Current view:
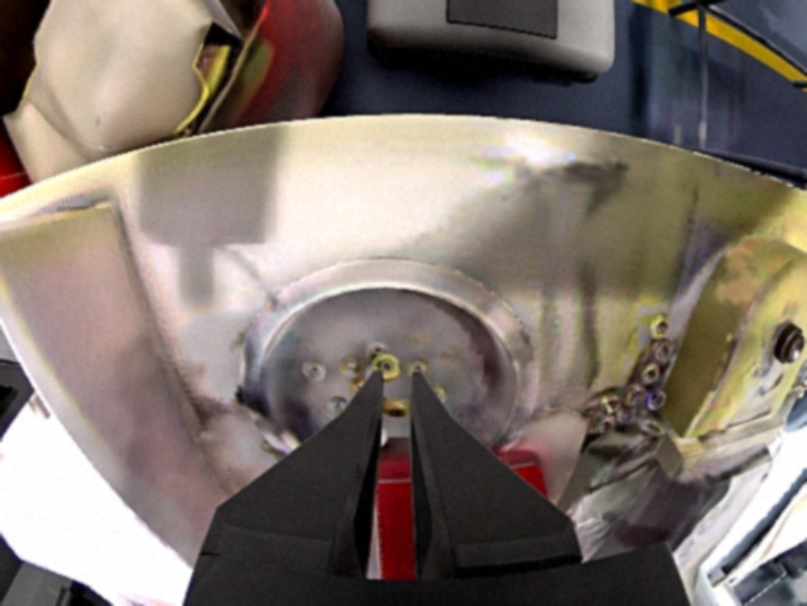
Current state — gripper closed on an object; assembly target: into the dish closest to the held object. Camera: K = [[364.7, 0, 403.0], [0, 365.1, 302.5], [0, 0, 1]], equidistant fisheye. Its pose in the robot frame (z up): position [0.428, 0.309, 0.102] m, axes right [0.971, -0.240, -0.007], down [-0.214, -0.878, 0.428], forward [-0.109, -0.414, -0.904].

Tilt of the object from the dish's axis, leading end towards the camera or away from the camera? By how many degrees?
29° towards
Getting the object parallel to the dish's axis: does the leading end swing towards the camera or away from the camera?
Away
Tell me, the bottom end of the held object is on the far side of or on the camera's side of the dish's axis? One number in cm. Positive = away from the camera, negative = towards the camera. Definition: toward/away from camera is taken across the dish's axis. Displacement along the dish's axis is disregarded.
-0.50
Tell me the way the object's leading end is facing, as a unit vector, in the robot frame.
[0.13, 0.46, -0.88]
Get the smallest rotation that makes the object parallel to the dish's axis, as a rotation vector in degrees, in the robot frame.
[-28, 8, 0]
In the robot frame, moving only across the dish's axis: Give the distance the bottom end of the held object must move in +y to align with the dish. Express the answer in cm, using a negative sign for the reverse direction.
-0.38
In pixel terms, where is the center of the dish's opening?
(386, 408)
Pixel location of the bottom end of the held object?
(397, 403)
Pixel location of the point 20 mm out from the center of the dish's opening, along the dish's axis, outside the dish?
(384, 449)
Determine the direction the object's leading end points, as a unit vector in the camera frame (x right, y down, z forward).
[0.02, -0.81, 0.59]
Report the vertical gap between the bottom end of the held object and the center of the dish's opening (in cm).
0.28
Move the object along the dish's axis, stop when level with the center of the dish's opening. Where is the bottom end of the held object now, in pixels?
(397, 398)
